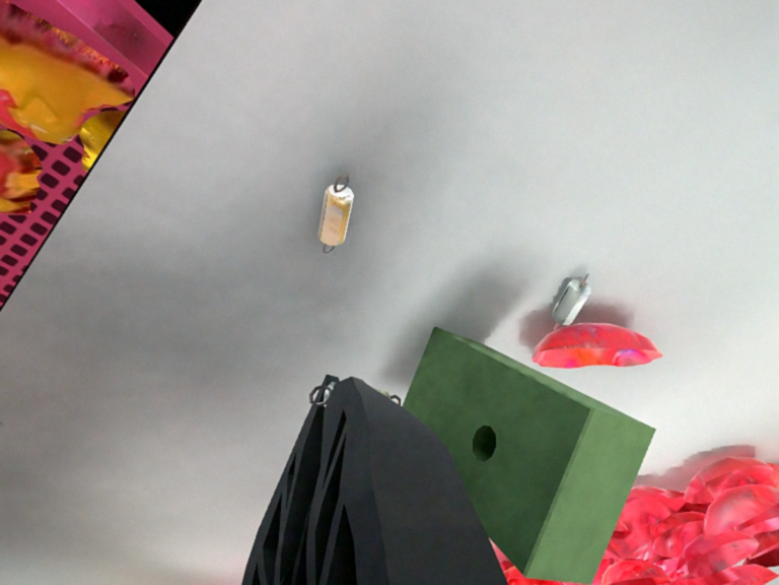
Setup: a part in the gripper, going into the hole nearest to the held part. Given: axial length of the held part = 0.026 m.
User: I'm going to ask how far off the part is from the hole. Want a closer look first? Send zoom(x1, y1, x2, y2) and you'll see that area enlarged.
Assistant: zoom(270, 280, 520, 530)
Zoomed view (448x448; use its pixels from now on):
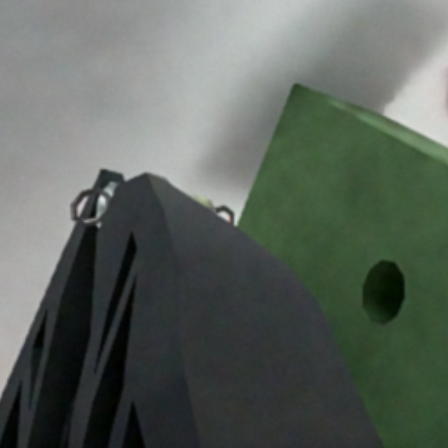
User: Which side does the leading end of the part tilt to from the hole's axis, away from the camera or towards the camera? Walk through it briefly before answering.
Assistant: If it were straight, the part would be seen about 59° from end-on
It's seen about 54° from end-on
Its rear end leans 59 - 54 = 5° towards the camera, so its leading end points away from the camera
Answer: away
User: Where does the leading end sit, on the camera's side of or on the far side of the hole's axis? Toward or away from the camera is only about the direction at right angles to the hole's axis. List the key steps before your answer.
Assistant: Leading end at (233, 225), hole at (383, 291)
Gap along the axis ≈ 24.6 mm
Pushed straight in, it lands at (363, 260)
Its miss has a component of 25.8 px away from the camera
Scale that way ≈ 4.24 px/mm
Offset = 25.8 / 4.24 = 6.1 mm
Answer: far side
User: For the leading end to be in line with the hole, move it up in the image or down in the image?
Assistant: down
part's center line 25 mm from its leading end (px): (80, 205)
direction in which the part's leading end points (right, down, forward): [0.82, 0.23, 0.53]
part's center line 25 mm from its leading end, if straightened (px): (78, 184)
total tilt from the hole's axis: 8 deg
